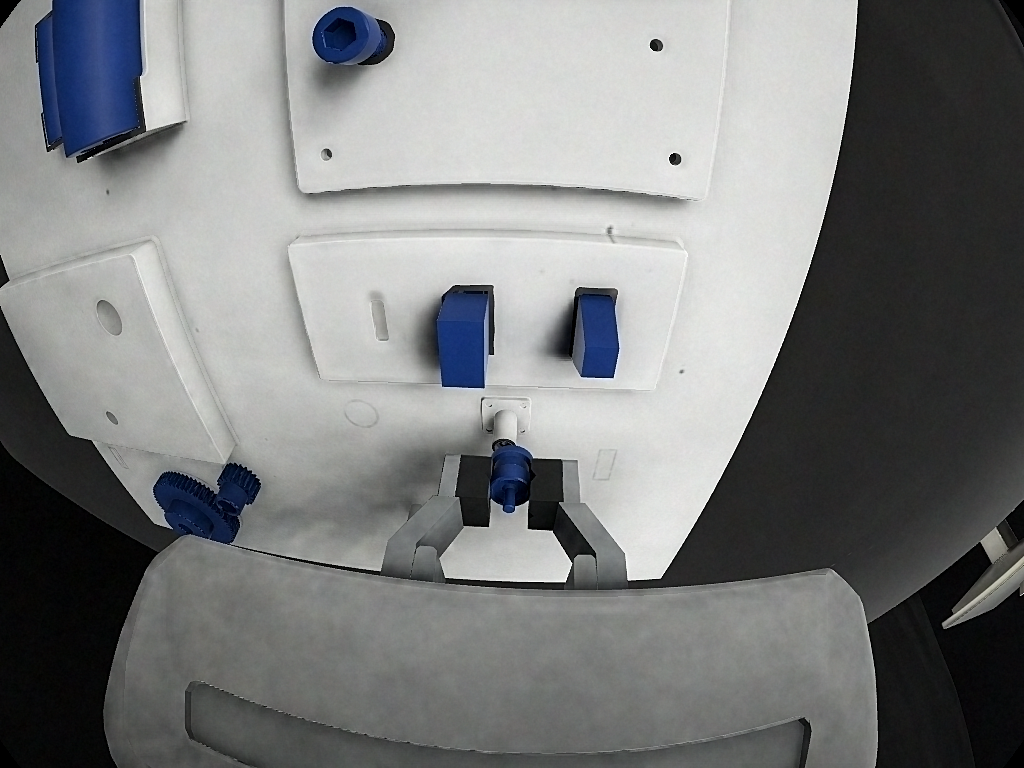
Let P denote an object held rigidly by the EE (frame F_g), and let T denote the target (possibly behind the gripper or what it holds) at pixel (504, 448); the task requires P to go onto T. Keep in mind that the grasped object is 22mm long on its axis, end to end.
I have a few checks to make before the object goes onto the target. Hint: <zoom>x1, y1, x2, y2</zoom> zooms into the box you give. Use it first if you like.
<zoom>460, 430, 590, 560</zoom>
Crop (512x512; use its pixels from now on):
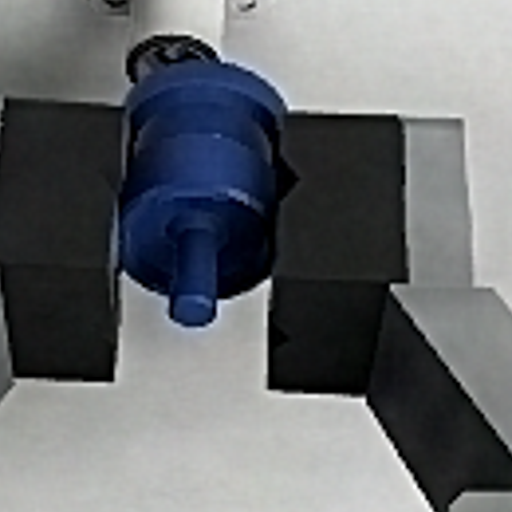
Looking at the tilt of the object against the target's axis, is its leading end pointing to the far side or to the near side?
Far side
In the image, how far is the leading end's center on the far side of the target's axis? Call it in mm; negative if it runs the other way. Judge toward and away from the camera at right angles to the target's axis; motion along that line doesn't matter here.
-0.2
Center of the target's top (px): (173, 72)
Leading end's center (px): (204, 122)
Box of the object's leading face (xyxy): [118, 55, 290, 185]
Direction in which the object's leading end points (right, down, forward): [0.04, -0.51, 0.86]
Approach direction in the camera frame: [0.03, -0.62, 0.79]
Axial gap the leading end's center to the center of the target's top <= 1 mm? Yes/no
No
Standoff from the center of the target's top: 5.9 mm
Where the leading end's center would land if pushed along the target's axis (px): (206, 72)
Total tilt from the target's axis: 7 degrees
